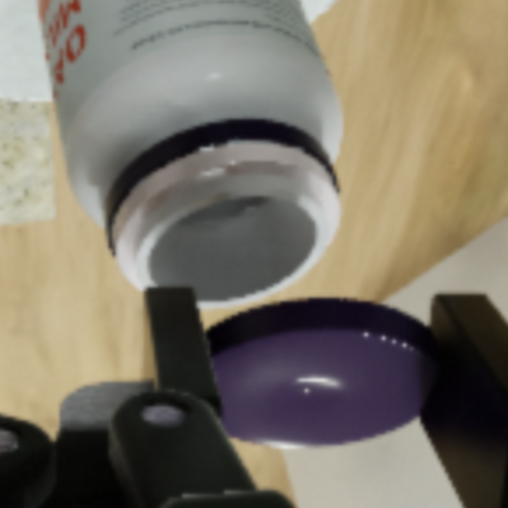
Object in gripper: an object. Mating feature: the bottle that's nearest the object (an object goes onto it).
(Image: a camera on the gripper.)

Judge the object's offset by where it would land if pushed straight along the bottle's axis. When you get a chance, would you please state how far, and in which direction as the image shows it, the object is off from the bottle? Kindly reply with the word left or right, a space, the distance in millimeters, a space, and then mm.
right 6.3 mm
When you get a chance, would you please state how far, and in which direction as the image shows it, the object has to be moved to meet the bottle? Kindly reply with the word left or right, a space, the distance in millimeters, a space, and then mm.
left 6.3 mm
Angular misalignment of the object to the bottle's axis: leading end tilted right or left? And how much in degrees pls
right, 10 degrees
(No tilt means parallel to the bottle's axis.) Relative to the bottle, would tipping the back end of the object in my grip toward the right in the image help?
Yes
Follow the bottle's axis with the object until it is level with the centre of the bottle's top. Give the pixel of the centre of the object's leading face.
x=271, y=245
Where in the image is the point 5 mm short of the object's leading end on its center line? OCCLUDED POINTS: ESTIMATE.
x=311, y=394
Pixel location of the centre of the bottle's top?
x=232, y=253
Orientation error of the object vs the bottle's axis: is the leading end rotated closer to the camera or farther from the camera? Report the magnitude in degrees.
0 degrees
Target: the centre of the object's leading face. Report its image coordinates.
x=308, y=365
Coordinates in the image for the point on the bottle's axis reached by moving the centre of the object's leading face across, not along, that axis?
x=266, y=374
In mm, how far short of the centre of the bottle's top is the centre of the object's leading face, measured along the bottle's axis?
23.2 mm
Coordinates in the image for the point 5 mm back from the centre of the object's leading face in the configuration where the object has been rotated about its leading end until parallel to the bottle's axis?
x=317, y=393
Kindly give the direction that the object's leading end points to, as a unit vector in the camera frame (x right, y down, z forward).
[0.04, -0.82, 0.56]
